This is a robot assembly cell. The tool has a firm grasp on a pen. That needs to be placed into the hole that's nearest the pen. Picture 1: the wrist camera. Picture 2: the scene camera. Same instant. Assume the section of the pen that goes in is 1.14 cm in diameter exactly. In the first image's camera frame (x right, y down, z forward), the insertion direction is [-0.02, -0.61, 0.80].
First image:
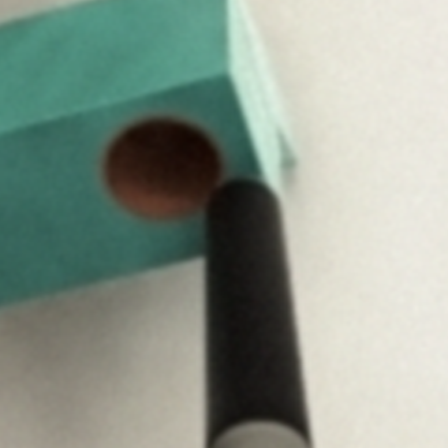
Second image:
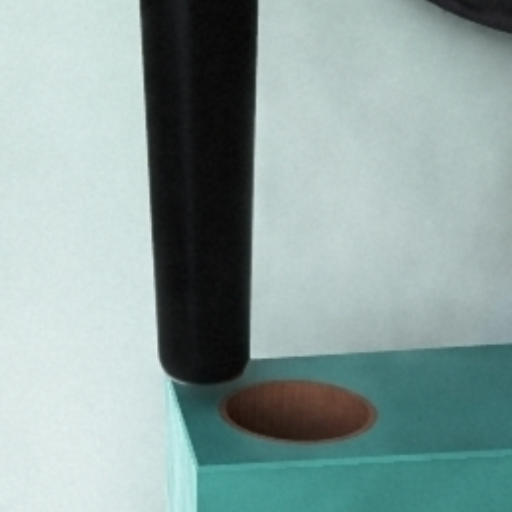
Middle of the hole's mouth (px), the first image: (163, 169)
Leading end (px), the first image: (242, 200)
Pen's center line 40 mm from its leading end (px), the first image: (255, 389)
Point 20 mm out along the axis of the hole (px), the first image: (160, 253)
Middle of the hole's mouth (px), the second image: (296, 409)
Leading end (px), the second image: (203, 378)
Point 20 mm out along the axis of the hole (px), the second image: (303, 240)
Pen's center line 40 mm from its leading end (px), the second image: (198, 32)
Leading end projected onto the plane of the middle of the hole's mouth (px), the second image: (203, 389)
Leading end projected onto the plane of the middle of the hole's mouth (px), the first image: (242, 194)
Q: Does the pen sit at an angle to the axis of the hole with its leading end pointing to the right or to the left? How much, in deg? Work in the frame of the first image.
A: Left, 1°
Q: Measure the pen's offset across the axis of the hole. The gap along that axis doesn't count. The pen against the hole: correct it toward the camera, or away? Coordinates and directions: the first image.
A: toward the camera
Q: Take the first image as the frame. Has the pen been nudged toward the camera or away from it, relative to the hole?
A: Away from it
